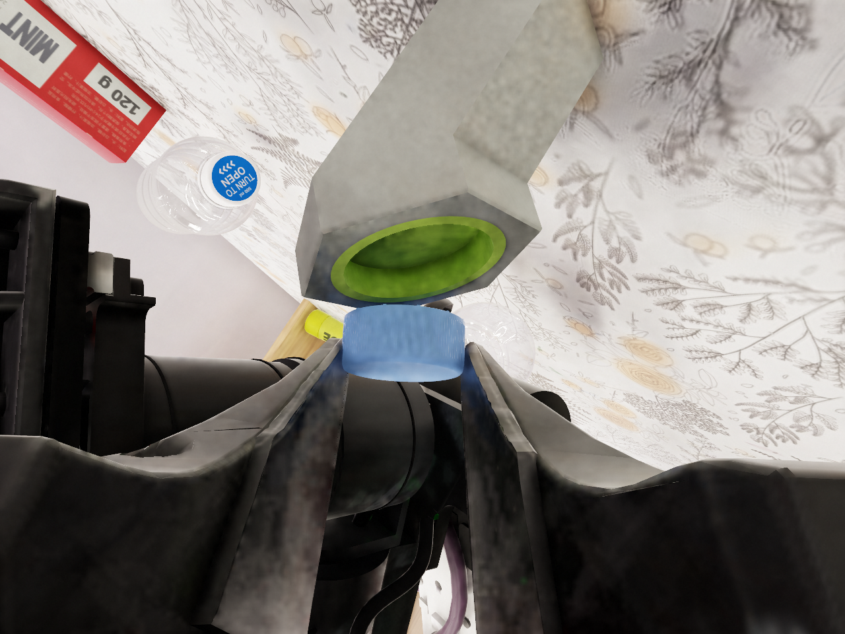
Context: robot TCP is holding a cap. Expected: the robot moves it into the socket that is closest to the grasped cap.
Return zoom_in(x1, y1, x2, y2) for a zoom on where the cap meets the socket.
zoom_in(280, 150, 550, 420)
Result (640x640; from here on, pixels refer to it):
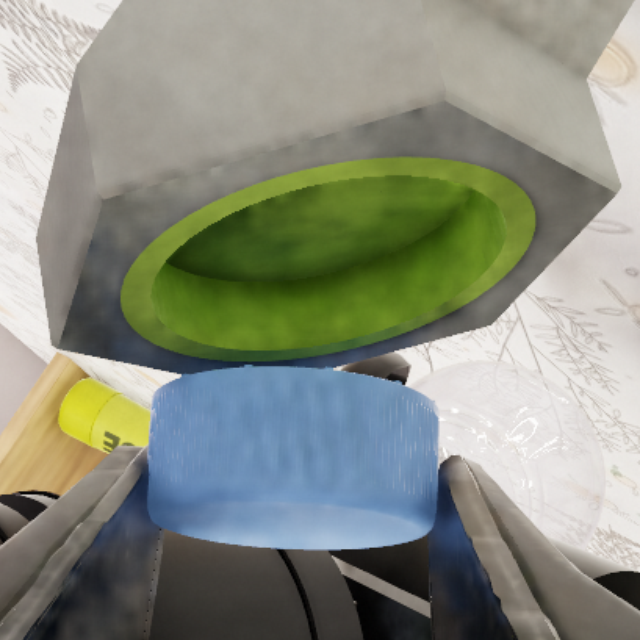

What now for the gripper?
Swing the cap's rear end 14° to the right and 4° toward the viewer, pivoting on its leading end. Shift the cap 6.6 mm to the right and 23.6 mm toward the viewer. Then guide it straight in.
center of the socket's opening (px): [330, 273]
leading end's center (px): [296, 406]
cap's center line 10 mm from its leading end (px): [291, 493]
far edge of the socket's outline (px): [341, 341]
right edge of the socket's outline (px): [506, 234]
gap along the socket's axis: 4.2 mm
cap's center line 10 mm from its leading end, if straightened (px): [313, 489]
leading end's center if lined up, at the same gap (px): [339, 311]
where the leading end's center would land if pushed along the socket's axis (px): [289, 373]
